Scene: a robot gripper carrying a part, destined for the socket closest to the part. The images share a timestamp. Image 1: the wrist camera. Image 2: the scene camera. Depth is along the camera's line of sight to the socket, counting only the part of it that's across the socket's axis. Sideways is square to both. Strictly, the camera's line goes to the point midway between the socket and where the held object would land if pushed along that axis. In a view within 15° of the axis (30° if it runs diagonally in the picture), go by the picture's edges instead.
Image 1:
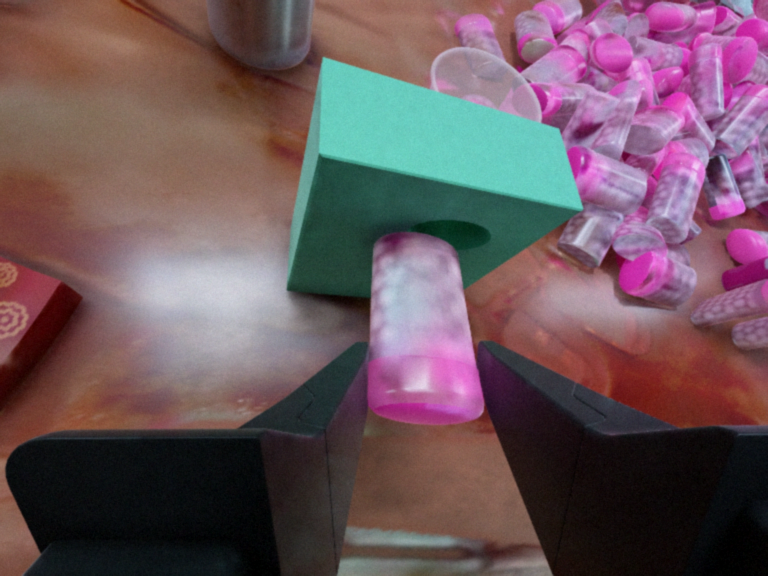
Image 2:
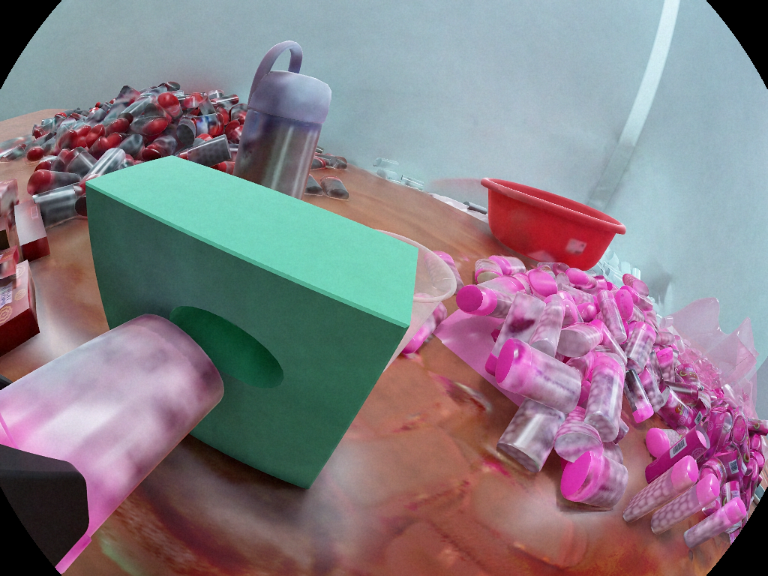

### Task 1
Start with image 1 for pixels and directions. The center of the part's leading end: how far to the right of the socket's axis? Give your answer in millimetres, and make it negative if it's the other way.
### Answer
-13.4
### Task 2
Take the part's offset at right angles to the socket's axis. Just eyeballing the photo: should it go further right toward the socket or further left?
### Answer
It should go further right.
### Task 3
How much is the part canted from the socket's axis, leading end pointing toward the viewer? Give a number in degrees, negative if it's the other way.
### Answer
-13
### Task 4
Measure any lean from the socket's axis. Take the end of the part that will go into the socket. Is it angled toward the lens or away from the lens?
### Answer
Away from the lens
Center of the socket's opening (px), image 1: (450, 235)
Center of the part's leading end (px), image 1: (417, 249)
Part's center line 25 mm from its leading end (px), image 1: (421, 302)
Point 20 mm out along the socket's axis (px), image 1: (456, 281)
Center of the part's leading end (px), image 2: (177, 353)
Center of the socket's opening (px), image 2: (221, 346)
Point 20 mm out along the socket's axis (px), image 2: (177, 403)
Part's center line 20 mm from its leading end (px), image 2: (123, 390)
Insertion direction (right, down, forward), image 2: [0.14, -0.49, 0.86]
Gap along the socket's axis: 5.0 mm
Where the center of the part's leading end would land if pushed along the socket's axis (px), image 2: (187, 342)
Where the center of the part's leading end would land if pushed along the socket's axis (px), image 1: (416, 238)
